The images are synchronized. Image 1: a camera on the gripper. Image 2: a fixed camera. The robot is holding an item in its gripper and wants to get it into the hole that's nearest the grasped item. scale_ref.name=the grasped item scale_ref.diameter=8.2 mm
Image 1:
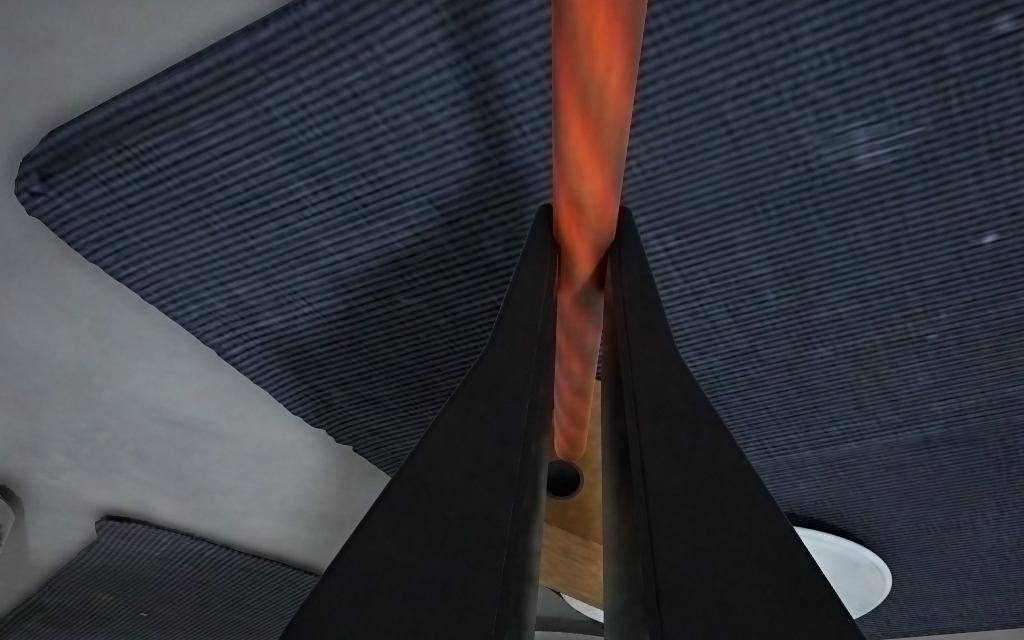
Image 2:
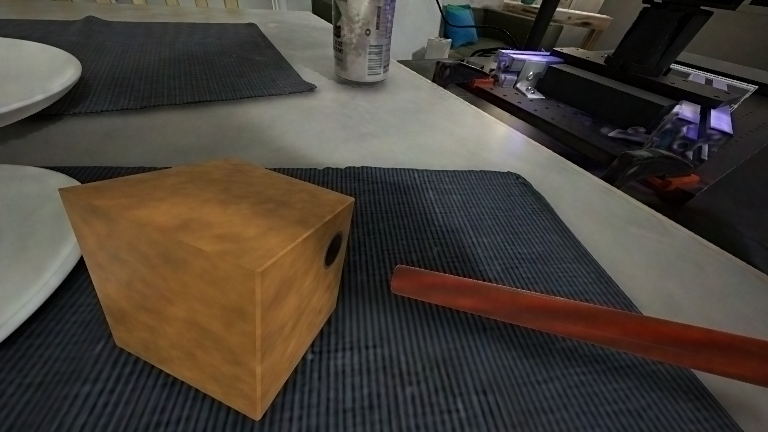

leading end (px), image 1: [570, 446]
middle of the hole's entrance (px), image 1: [561, 479]
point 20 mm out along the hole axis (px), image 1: [561, 445]
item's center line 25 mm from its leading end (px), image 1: [571, 422]
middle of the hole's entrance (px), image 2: [333, 249]
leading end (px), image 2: [395, 278]
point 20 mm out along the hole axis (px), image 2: [393, 272]
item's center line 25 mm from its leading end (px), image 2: [488, 299]
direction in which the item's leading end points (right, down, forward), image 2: [-0.92, -0.12, 0.37]
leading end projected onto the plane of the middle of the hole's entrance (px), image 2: [330, 253]
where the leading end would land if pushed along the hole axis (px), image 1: [569, 482]
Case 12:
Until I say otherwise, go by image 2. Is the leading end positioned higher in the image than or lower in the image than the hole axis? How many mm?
lower, 1 mm
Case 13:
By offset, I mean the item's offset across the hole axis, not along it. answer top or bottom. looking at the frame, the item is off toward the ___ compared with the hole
bottom
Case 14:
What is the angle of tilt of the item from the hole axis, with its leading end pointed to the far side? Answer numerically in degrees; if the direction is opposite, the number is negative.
13.5
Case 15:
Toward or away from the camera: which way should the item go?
Away from the camera
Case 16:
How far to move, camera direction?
2 mm away from the camera.
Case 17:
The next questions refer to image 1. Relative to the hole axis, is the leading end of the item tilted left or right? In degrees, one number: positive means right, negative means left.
-0.4
